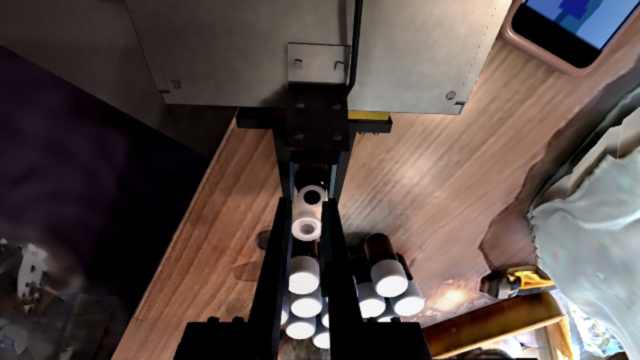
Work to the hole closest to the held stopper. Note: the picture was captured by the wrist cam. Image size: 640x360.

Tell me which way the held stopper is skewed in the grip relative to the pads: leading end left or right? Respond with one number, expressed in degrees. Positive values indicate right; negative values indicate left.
0
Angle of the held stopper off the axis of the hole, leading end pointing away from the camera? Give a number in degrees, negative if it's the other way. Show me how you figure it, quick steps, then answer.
If it were straight, the held stopper would be seen about 36° from end-on
It's seen about 40° from end-on
Its rear end leans 40 - 36 = 4° away from the camera, so its leading end points towards the camera
=> -4
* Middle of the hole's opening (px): (312, 197)
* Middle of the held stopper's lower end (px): (307, 214)
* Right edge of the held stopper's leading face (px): (316, 214)
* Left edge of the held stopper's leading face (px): (298, 214)
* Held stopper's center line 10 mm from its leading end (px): (307, 226)
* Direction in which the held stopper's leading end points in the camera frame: [-0.03, -0.53, 0.85]
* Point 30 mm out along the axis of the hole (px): (312, 226)
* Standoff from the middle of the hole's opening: 22.3 mm
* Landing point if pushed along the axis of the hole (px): (307, 194)
